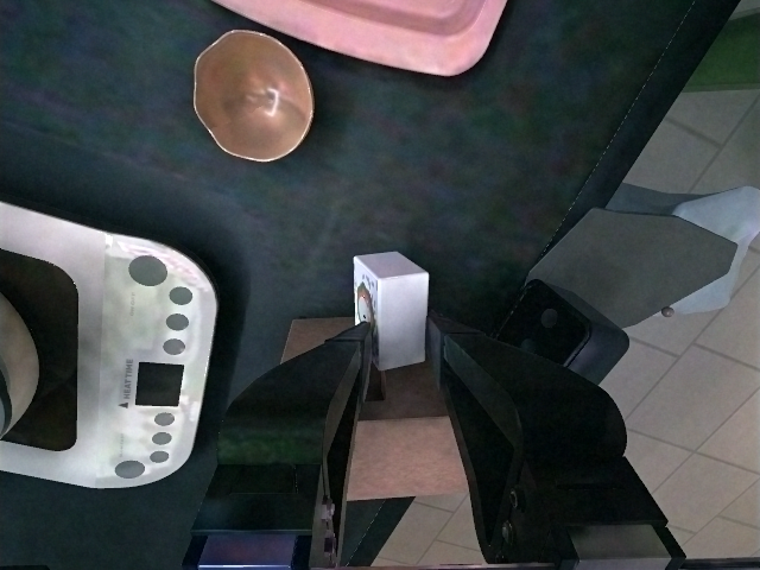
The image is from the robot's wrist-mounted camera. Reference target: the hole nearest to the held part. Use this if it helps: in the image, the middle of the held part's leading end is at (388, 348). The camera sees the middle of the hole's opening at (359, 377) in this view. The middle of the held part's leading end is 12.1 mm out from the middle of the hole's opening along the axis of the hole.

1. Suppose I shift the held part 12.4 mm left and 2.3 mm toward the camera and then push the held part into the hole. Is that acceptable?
Not yet. Tilt the held part's tail end 3.0° toward the camera, pivoting on its leading end. Roll it 17.0° clockwise, as seen from its tail end. Then make that move, and guide it straight in.

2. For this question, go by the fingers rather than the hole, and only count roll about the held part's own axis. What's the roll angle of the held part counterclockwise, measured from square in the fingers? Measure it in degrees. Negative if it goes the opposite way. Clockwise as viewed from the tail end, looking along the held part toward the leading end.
20.0

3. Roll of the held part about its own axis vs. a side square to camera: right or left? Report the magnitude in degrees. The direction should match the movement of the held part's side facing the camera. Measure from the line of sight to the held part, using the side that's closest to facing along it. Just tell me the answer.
right, 22.0°
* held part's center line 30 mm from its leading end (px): (388, 279)
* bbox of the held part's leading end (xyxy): [355, 328, 426, 372]
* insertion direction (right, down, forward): [0.01, 0.91, 0.42]
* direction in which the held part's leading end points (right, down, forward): [0.00, 0.93, 0.37]
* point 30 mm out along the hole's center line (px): (356, 313)
